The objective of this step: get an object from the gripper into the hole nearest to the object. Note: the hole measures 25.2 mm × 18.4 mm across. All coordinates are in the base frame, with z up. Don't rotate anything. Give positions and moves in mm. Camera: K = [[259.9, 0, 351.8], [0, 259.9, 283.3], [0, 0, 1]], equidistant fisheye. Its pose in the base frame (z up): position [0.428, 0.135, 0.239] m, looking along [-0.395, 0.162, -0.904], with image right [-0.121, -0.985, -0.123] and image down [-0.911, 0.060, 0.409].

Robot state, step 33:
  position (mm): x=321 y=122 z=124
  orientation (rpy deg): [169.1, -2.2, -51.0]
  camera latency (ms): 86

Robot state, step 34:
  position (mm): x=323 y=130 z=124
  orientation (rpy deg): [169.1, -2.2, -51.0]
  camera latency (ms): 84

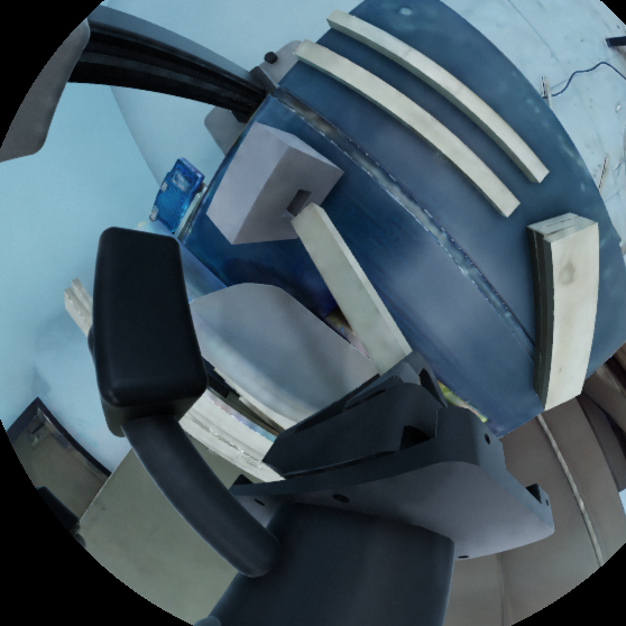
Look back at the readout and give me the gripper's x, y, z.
x=323 y=130 z=124
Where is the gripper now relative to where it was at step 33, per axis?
x=2 y=8 z=0
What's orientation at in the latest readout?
[169.1, -2.2, -51.0]
